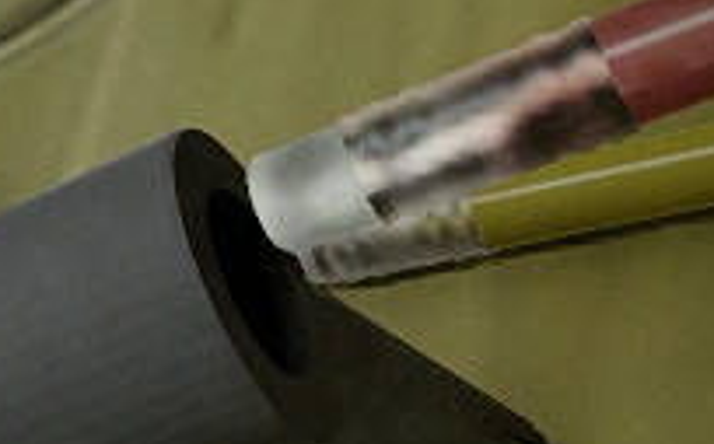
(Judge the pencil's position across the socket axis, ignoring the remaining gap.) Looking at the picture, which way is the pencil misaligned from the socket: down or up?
Up
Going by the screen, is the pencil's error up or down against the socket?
The error is up on the screen.
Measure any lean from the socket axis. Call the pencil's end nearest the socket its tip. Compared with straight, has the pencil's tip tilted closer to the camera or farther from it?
Closer to the camera.
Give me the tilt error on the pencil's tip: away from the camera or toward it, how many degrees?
Toward the camera, 3°
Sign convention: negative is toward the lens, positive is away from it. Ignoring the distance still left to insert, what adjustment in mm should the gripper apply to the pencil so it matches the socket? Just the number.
1.2
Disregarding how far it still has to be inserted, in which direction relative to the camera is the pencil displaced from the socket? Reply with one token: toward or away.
toward
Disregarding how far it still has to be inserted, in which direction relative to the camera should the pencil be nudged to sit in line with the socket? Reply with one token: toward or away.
away
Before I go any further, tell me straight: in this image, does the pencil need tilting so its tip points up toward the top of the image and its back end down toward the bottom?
No
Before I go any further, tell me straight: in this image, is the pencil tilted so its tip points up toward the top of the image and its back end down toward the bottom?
Yes
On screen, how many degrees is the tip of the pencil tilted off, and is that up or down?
2°, up
